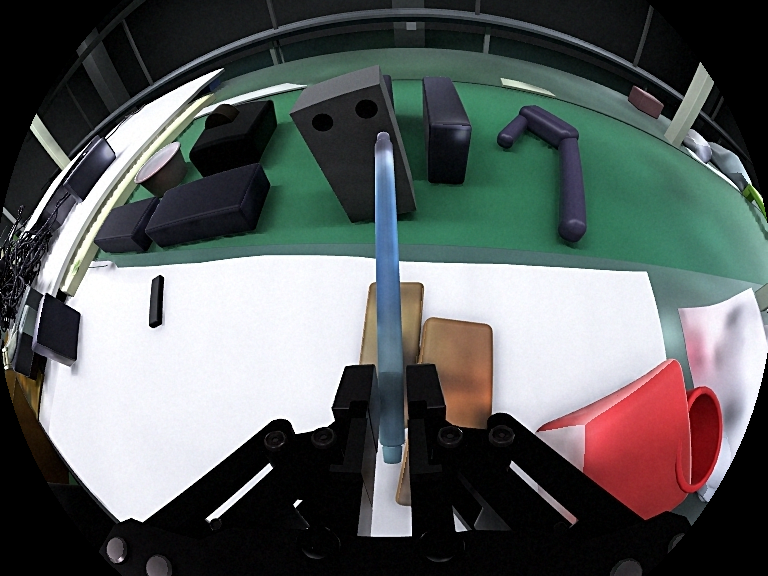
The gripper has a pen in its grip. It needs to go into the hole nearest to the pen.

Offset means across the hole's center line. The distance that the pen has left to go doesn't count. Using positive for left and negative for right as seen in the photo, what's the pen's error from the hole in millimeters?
-8.8 mm

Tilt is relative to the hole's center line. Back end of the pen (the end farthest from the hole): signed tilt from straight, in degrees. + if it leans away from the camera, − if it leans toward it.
10°

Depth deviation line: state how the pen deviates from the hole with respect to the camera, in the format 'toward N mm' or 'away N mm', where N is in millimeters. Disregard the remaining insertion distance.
away 1.2 mm
